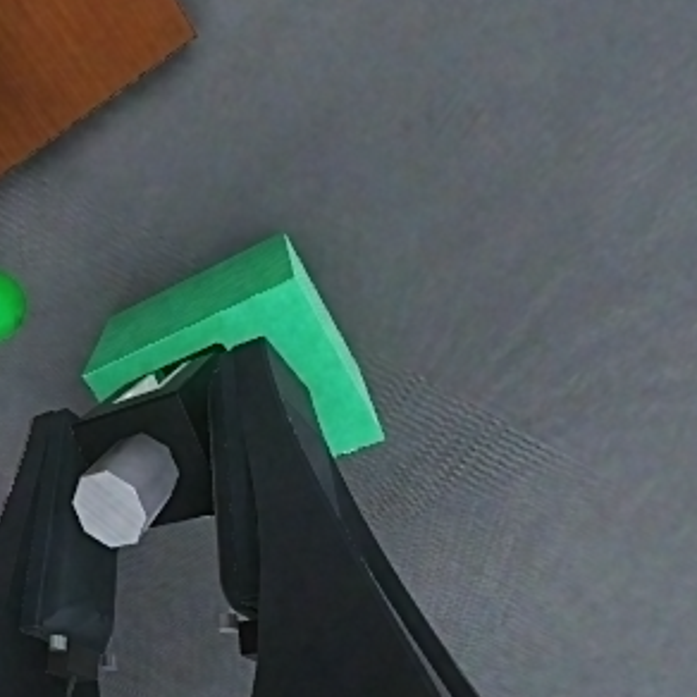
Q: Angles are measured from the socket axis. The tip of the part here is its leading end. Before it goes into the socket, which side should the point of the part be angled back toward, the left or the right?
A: It should be angled back toward the left.
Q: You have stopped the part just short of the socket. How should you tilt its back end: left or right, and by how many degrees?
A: Right, 15.1°
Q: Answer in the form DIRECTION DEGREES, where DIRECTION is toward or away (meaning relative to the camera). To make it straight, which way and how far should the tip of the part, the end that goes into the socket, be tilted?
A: toward 10.2
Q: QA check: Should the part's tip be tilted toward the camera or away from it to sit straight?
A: The tip should be tilted 10.2° toward the camera.
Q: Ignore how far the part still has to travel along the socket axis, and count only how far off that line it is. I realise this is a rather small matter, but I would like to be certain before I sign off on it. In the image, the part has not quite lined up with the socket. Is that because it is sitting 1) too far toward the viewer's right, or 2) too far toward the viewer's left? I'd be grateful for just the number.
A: 2
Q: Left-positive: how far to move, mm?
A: -1.4 mm
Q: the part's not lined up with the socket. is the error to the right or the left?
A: to the left
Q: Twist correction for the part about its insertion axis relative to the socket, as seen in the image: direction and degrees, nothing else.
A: counterclockwise 2.4°
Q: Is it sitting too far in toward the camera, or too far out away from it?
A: Too far in toward the camera
